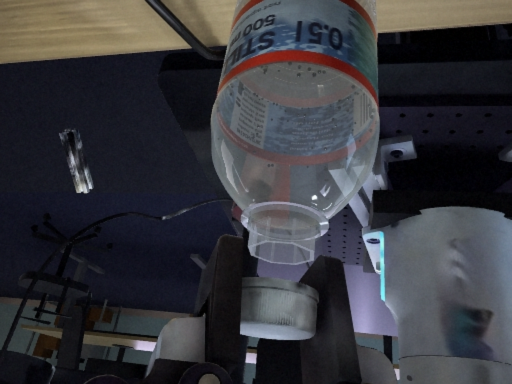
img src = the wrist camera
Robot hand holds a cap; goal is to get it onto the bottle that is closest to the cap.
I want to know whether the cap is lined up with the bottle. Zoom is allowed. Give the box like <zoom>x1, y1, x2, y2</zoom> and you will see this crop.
<zoom>190, 200, 350, 360</zoom>
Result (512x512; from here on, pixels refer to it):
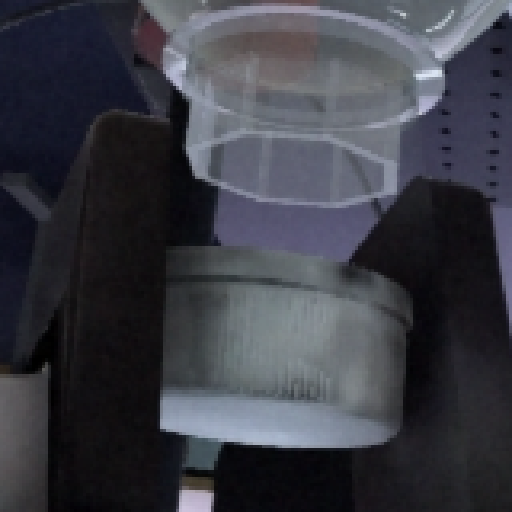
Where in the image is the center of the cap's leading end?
(261, 289)
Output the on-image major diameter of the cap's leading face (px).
301 px
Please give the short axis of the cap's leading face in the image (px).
77 px
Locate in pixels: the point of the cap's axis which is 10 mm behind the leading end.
(251, 398)
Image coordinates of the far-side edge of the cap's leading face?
(258, 324)
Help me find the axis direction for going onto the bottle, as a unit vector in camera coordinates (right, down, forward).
[0.13, -0.88, 0.47]
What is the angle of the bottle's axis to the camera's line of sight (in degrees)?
70.4 degrees
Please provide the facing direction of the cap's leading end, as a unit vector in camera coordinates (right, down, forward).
[0.10, -0.88, 0.47]
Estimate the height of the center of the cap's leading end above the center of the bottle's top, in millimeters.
14.4 mm
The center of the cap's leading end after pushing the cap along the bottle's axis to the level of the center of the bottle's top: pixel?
(276, 148)
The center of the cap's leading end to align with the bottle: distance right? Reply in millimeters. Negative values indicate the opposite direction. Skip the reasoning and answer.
1.9
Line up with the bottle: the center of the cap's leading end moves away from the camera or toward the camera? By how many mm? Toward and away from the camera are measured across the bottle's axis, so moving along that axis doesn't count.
away, 6.2 mm
